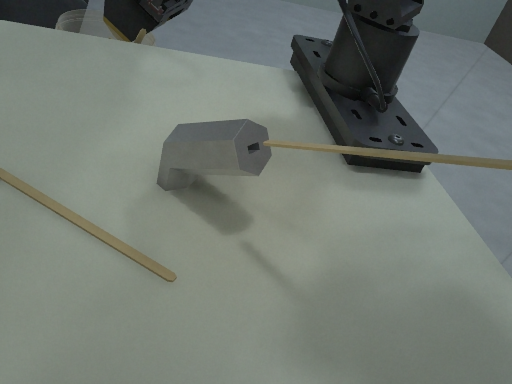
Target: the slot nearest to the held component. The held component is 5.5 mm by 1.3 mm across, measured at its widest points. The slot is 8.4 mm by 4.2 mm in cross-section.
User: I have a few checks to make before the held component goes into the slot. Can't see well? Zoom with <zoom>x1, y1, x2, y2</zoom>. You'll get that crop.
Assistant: <zoom>180, 70, 340, 230</zoom>
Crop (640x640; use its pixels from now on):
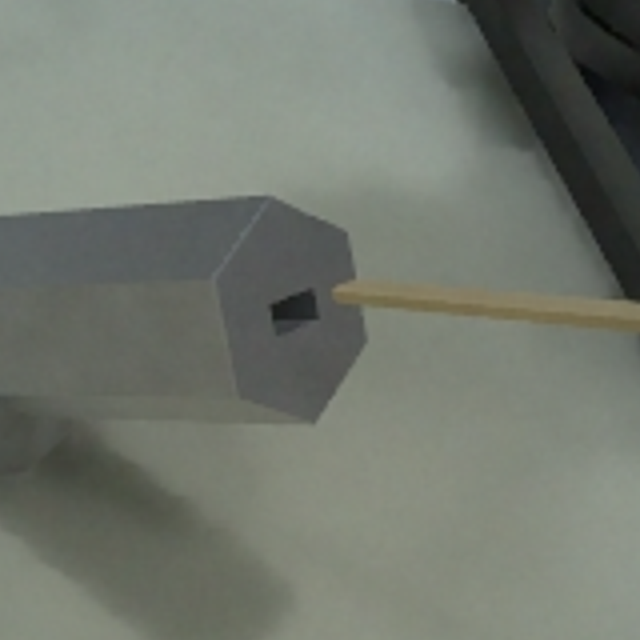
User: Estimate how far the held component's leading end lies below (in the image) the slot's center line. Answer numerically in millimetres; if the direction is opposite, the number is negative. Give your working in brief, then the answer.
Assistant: Leading end at (342, 290), slot at (294, 312)
Gap along the axis ≈ 16.3 mm
Pushed straight in, it lands at (239, 293)
Its miss has a component of 20.1 px up in the image
Scale that way ≈ 8.25 px/mm
Offset = 20.1 / 8.25 = 2.4 mm
Answer: -2.4
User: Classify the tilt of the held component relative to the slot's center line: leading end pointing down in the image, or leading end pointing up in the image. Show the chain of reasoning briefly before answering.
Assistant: Leading end at (342, 290)
30 mm back along its center line: (544, 308)
If it were straight, that would be at (560, 283)
The difference has a component of 24.8 px down in the image
At about 9.71 px/mm, that's 24.8 / 9.71 = 2.6 mm
Its tail end leans asin(2.6 / 30) = 5° that way, so its leading end points up in the image
Answer: up
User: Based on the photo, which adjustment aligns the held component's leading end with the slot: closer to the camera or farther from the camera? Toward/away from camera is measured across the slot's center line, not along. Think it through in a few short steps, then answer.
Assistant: Leading end at (342, 290), slot at (294, 312)
Gap along the axis ≈ 16.3 mm
Pushed straight in, it lands at (239, 293)
Its miss has a component of 55.1 px closer to the camera
Scale that way ≈ 5.6 px/mm
Offset = 55.1 / 5.6 = 9.8 mm
Answer: farther
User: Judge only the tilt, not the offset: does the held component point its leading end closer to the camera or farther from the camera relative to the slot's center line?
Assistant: farther
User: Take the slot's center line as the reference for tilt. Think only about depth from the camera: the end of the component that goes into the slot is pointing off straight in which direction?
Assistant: Away from the camera
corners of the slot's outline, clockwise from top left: (269, 304), (313, 287), (319, 319), (275, 337)
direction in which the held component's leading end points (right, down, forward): [-0.68, -0.14, 0.72]
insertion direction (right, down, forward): [-0.74, -0.05, 0.67]
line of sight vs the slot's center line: 48 degrees
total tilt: 7 degrees
